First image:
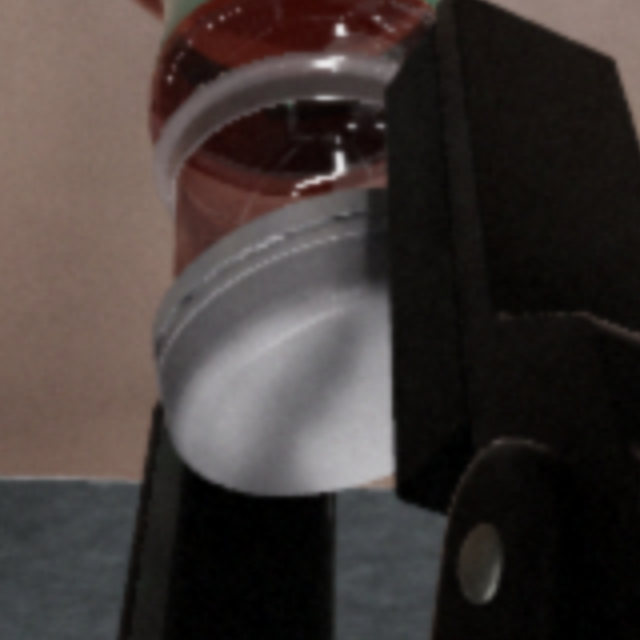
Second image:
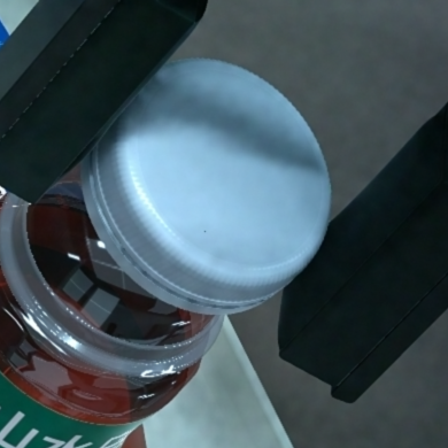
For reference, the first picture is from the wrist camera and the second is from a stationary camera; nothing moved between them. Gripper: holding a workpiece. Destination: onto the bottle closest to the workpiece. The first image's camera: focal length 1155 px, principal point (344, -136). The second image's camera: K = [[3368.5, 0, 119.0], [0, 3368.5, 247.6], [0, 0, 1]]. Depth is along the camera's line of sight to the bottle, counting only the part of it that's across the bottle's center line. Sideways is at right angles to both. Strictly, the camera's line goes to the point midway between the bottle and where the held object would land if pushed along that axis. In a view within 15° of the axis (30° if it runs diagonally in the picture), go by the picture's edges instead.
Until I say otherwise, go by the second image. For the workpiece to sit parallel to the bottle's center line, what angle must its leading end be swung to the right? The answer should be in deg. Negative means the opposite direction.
7

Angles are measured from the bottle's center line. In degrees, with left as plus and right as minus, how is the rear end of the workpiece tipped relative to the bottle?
-7°

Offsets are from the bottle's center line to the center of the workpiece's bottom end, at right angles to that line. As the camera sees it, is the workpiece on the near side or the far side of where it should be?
the far side

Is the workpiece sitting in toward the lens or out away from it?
out

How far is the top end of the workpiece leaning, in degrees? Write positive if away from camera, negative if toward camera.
-7°

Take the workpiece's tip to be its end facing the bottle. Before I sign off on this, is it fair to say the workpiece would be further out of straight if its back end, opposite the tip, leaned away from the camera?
No

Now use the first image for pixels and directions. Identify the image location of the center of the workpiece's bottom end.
(330, 303)

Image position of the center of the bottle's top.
(323, 267)

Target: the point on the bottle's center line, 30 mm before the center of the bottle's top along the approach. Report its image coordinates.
(342, 534)

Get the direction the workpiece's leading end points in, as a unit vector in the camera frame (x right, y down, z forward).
[-0.25, -0.58, 0.77]

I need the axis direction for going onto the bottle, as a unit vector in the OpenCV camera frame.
[-0.08, -0.59, 0.80]

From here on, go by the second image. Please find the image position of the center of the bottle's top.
(152, 218)

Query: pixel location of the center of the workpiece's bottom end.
(192, 197)

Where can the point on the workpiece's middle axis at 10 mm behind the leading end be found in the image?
(223, 172)

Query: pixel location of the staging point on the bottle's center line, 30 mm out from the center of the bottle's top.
(242, 111)

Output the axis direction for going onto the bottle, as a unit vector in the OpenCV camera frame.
[-0.45, 0.53, 0.72]

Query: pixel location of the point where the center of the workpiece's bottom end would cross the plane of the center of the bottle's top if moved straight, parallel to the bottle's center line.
(171, 221)

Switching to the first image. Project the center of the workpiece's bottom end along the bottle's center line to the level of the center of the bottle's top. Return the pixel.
(326, 249)
